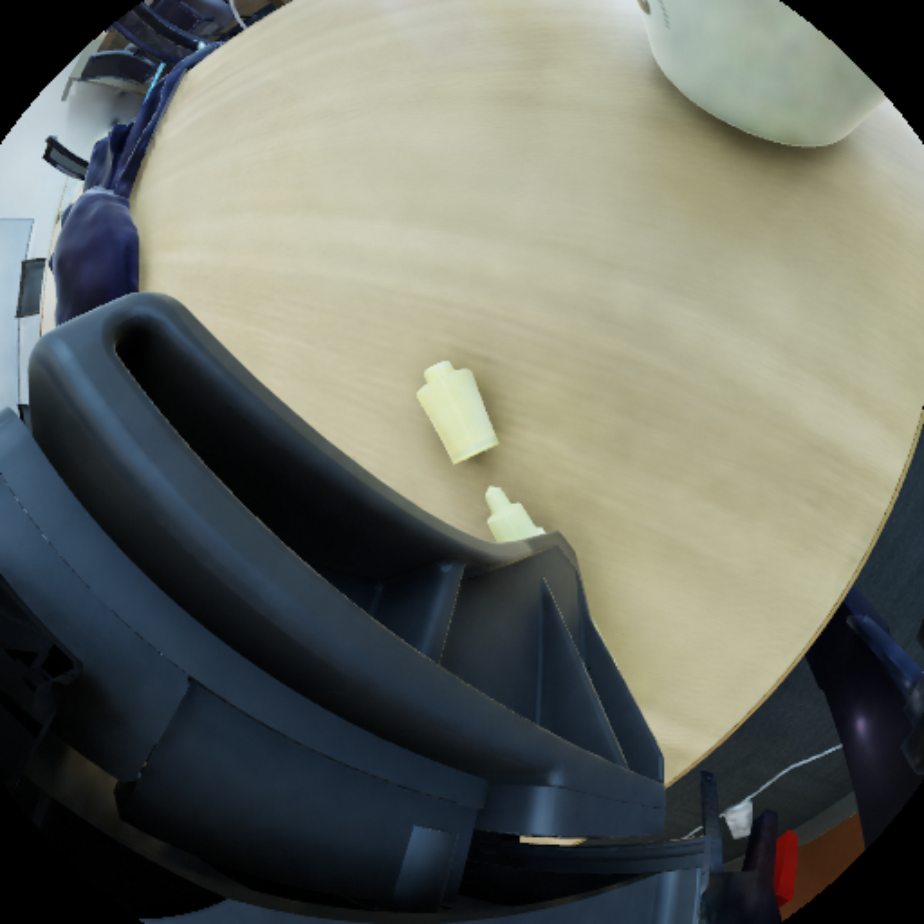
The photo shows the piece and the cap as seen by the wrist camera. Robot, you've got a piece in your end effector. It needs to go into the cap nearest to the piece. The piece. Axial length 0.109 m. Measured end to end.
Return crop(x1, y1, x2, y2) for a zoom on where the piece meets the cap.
crop(370, 370, 560, 560)
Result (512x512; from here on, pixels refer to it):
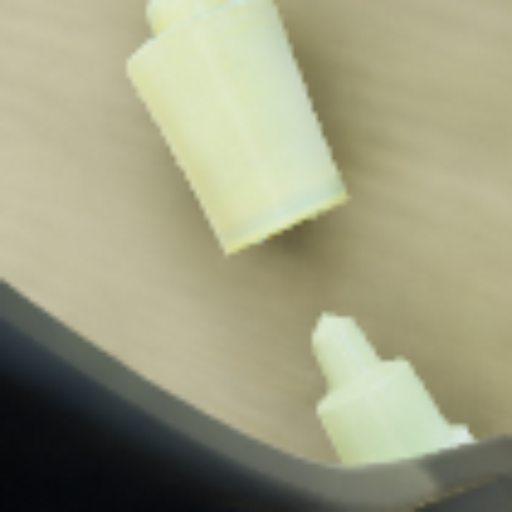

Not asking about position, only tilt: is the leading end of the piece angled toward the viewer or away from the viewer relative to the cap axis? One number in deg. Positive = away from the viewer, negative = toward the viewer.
1
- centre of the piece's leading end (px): (322, 314)
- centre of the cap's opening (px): (288, 227)
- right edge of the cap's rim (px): (338, 204)
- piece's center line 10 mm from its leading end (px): (365, 392)
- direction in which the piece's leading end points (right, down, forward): [-0.49, -0.87, 0.03]
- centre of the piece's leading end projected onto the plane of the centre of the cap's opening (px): (282, 229)
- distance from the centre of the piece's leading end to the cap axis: 5.0 mm
